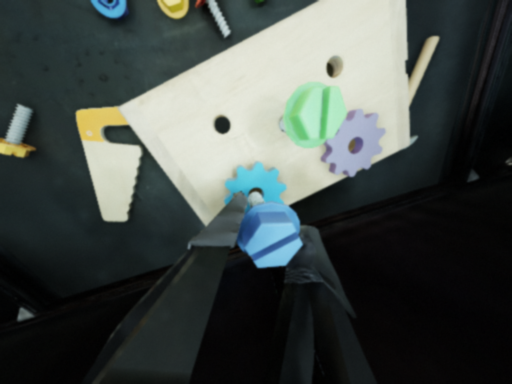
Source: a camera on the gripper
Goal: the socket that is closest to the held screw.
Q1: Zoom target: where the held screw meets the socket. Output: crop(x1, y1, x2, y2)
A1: crop(210, 170, 310, 270)
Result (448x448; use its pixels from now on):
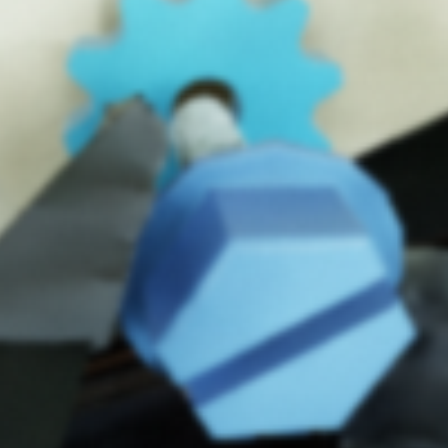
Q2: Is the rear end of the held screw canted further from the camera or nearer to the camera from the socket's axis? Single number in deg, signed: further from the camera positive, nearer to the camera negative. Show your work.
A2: If it were straight, the held screw would be seen about 25° from end-on
It's seen about 24° from end-on
Its rear end leans 25 - 24 = 1° nearer to the camera, so its leading end points further from the camera
Answer: -1
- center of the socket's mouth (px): (206, 112)
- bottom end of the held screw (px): (201, 124)
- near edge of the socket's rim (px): (194, 81)
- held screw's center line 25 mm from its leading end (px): (228, 188)
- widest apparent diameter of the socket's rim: 71 px
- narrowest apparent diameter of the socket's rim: 64 px
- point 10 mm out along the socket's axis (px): (215, 133)
